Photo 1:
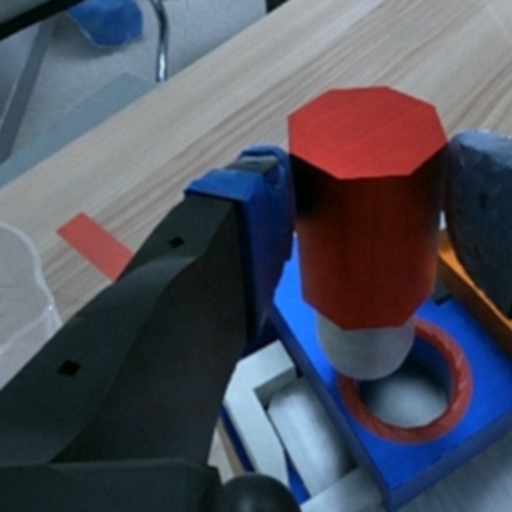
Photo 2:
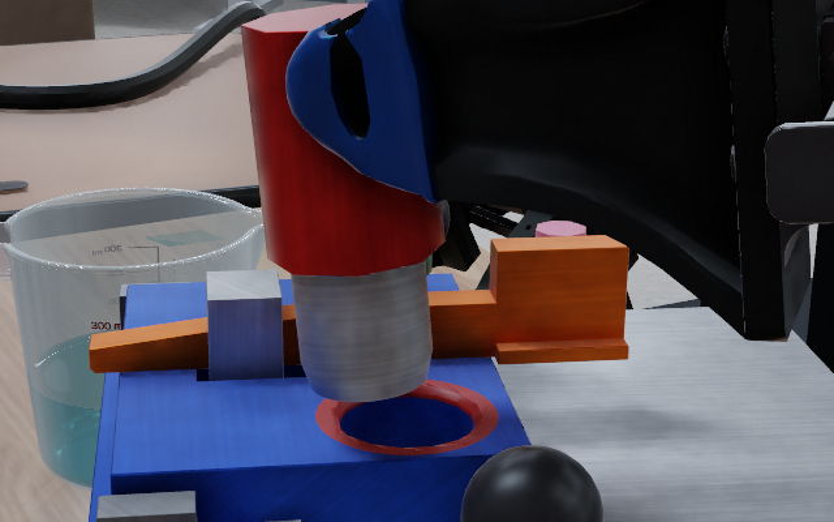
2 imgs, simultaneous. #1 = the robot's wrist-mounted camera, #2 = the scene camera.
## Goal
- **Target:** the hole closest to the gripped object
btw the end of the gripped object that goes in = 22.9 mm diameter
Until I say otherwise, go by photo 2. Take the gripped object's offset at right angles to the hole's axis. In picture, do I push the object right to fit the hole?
Yes
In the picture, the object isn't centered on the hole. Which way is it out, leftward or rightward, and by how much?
Leftward, 6.7 mm
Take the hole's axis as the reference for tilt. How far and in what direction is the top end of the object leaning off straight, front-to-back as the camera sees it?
3° away from the camera
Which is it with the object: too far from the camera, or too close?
Too close to the camera, 7.2 mm.
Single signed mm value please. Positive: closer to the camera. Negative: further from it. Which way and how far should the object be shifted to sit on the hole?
-7.2
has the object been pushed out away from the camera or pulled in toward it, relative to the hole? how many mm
pulled in toward the camera, 7.2 mm
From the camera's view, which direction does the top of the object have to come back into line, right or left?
Right
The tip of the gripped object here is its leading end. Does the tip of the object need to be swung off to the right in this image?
No.
